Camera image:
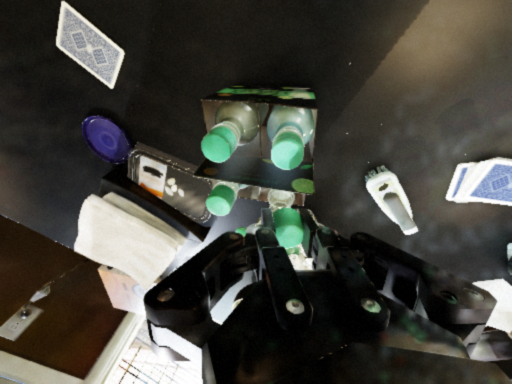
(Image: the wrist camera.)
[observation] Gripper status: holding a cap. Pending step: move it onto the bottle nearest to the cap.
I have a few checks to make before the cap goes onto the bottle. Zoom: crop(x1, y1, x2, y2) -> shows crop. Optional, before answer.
crop(230, 160, 330, 260)
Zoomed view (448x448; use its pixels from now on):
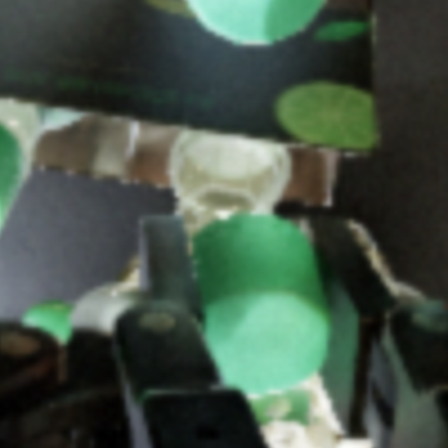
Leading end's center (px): (245, 267)
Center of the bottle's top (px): (222, 222)
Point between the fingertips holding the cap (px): (241, 266)
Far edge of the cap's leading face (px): (240, 318)
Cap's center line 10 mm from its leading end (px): (252, 304)
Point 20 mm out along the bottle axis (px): (214, 289)
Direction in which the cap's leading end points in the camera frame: [0.00, -0.52, 0.85]
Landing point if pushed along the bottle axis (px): (252, 192)

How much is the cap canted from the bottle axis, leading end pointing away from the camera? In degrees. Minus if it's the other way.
2.9

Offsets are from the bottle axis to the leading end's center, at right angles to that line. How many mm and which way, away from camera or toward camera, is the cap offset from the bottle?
8 mm toward the camera.

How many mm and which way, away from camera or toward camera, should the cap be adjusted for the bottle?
8 mm away from the camera.
